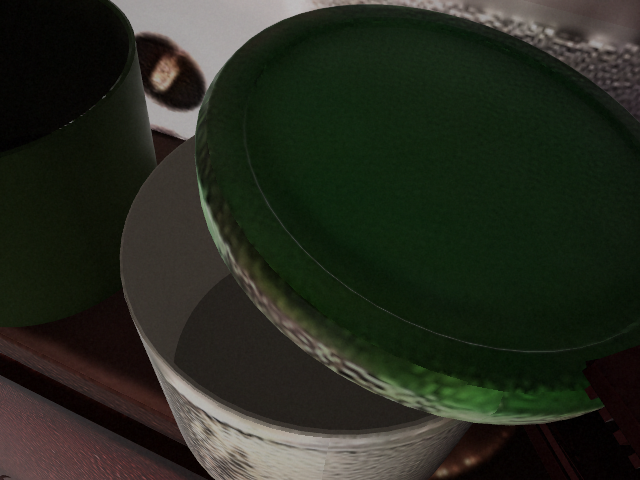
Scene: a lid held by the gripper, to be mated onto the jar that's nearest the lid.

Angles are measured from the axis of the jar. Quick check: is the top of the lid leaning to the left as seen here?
No.
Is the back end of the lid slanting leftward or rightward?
It slants rightward.
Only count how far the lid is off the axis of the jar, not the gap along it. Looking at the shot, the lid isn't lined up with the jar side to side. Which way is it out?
Right
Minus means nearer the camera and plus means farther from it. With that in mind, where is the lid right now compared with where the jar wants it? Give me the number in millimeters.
+6 mm
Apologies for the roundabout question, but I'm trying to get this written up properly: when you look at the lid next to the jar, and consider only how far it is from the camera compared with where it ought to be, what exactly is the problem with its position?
It's too far from the camera
